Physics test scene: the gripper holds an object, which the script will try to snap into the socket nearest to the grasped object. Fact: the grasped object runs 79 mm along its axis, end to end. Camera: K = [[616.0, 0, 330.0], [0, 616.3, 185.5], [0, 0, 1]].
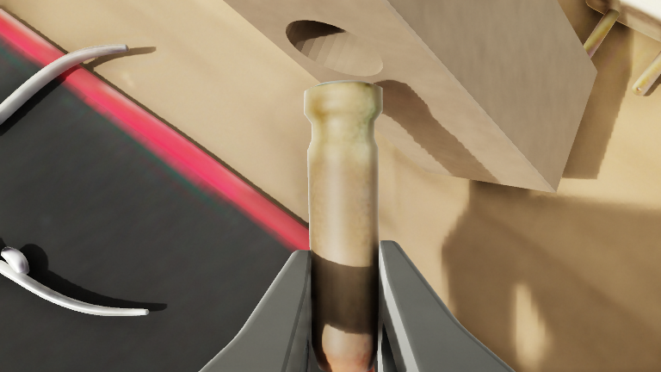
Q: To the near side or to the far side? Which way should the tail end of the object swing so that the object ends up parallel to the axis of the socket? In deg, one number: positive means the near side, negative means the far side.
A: 7
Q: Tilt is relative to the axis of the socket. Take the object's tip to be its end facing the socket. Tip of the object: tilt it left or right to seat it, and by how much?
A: Right by 26°
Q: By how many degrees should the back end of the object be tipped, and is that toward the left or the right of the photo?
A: 26°, toward the left.
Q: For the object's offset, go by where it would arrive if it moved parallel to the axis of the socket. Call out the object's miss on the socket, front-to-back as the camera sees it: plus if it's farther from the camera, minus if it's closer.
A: -1 mm
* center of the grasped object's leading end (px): [342, 84]
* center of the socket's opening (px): [333, 49]
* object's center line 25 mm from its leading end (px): [349, 218]
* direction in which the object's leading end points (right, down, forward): [-0.04, -1.00, 0.04]
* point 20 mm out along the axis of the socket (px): [291, 143]
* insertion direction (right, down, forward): [0.38, -0.90, 0.19]
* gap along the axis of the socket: 6 mm
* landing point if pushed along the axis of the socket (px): [354, 57]
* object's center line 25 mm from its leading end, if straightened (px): [289, 206]
